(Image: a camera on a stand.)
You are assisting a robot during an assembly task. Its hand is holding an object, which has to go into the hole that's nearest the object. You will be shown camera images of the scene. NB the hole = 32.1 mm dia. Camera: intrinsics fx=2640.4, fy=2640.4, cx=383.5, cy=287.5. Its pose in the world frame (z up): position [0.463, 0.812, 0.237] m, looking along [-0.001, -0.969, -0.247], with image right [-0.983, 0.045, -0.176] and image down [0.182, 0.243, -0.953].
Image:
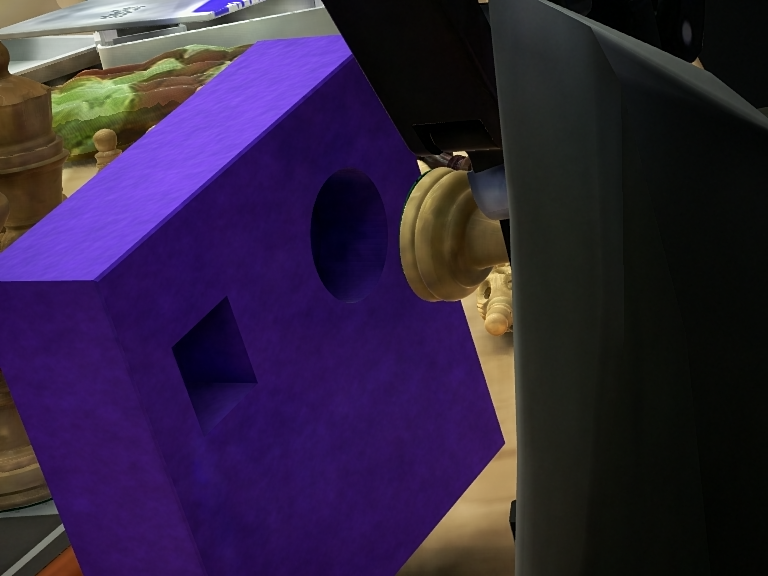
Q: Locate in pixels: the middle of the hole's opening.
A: (350, 234)
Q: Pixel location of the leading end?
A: (432, 233)
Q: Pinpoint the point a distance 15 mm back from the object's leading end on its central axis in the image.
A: (489, 238)
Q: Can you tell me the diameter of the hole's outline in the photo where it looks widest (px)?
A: 135 px
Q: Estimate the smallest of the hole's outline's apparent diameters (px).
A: 77 px
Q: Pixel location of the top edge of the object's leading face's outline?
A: (436, 166)
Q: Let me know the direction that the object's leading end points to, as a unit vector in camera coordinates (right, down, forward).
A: [-0.85, -0.08, 0.53]
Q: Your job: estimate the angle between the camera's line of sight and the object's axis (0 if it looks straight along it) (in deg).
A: 59°
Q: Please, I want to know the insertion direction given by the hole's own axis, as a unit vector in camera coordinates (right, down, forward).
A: [-0.83, 0.01, 0.56]
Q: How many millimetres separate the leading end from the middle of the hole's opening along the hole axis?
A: 23.2 mm
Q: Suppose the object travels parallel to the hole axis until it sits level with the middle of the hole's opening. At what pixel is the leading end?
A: (350, 235)
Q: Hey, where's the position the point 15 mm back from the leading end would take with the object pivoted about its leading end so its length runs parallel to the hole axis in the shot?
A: (488, 232)
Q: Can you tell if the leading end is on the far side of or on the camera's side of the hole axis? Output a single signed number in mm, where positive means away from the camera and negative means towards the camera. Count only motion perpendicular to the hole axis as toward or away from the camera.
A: 0.0
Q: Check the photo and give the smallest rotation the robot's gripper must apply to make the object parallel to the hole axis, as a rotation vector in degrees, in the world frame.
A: [3, 4, 0]
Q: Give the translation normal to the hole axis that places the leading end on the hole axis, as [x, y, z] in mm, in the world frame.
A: [0.0, 0.0, 0.2]
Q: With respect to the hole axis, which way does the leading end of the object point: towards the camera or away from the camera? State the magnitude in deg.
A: Towards, 2°
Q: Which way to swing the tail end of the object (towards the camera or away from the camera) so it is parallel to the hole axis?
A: Towards
